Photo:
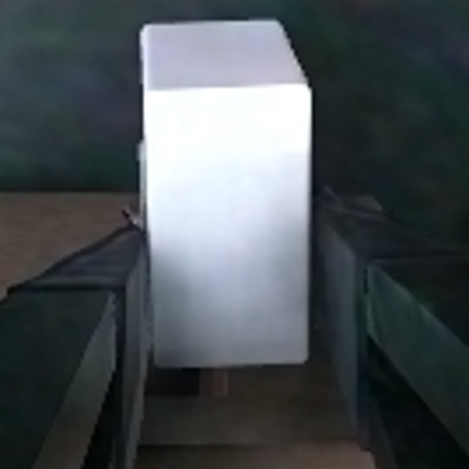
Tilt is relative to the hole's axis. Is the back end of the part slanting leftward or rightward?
It slants leftward.
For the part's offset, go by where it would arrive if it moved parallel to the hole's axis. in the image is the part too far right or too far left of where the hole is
too far right
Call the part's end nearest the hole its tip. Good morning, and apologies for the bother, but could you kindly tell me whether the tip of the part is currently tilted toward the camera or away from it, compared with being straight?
Away
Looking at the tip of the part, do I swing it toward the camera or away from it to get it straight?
Toward
